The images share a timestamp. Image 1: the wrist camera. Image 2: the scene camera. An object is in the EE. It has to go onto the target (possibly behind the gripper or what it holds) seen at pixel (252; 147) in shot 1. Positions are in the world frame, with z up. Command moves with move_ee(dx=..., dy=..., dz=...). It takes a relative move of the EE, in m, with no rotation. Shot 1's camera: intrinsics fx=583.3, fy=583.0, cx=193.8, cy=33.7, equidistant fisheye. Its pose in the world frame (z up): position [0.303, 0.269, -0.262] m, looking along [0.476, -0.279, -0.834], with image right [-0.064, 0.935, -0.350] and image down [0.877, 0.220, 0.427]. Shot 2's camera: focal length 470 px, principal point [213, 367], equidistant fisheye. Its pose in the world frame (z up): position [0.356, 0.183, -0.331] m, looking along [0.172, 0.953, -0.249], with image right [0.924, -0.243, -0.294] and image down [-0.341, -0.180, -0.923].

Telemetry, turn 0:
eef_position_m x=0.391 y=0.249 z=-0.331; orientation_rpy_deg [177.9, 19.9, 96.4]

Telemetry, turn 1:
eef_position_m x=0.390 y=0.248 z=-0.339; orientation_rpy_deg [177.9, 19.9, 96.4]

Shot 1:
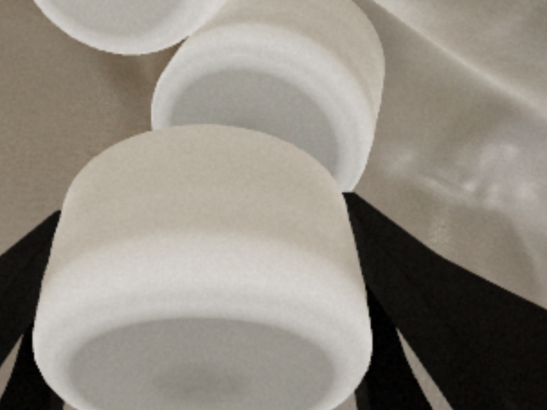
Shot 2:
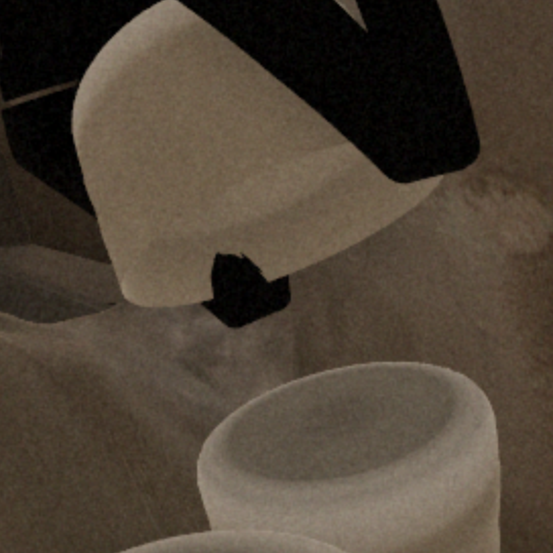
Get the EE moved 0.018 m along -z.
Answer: move_ee(dx=0.000, dy=0.000, dz=-0.018)
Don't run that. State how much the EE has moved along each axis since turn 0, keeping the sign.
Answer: x=-0.001 y=-0.001 z=-0.008
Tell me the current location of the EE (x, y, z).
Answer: x=0.390 y=0.248 z=-0.339
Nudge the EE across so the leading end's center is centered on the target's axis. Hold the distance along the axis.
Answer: move_ee(dx=0.001, dy=0.001, dz=0.000)
